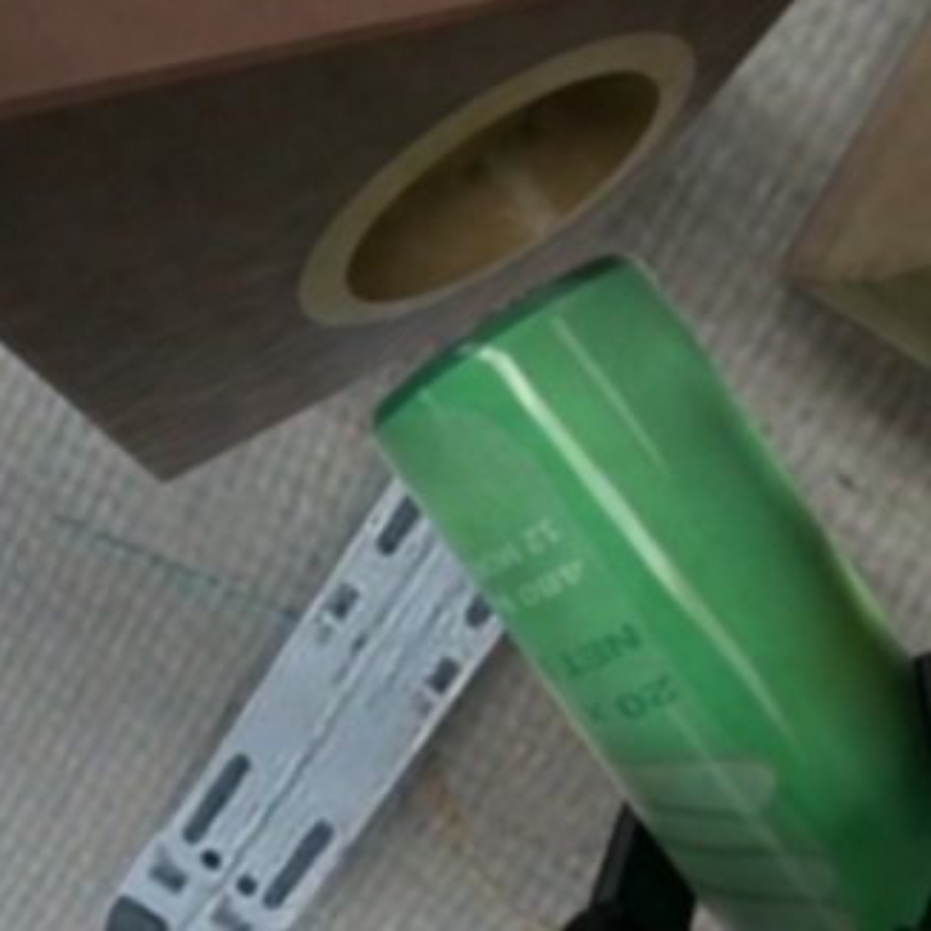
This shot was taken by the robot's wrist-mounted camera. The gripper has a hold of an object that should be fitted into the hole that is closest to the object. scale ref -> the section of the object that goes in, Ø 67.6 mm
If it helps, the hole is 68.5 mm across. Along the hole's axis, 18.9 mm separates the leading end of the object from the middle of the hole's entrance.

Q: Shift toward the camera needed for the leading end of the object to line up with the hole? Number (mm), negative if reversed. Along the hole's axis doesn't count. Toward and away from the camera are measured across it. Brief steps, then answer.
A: Leading end at (505, 339), hole at (512, 200)
Gap along the axis ≈ 18.9 mm
Pushed straight in, it lands at (454, 266)
Its miss has a component of 23.7 px away from the camera
Scale that way ≈ 1.45 px/mm
Offset = 23.7 / 1.45 = 16.3 mm
Final answer: 16.3
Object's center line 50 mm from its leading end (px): (636, 526)
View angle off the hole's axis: 73 deg
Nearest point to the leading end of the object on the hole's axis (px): (569, 281)
